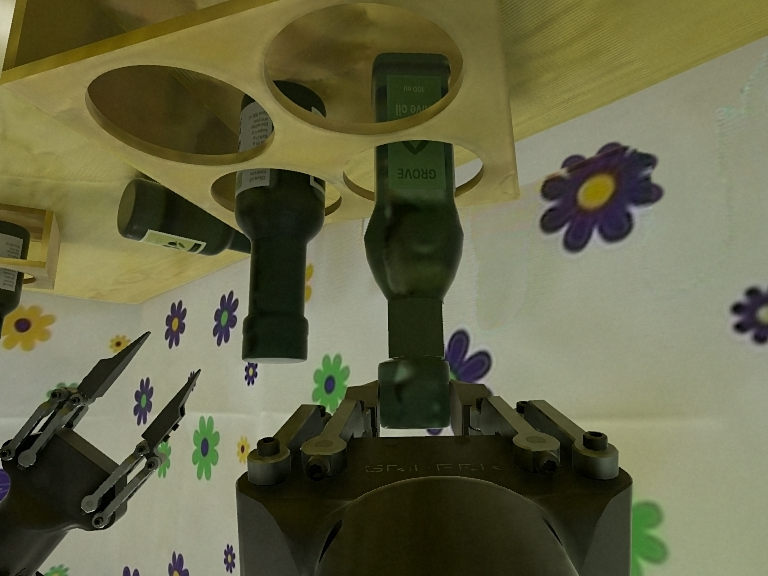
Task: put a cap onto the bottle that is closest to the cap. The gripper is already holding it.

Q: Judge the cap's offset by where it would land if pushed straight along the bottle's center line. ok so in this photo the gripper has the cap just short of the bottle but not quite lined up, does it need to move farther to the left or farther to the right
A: farther to the right

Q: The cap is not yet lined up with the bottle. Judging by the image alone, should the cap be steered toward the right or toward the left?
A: Toward the right
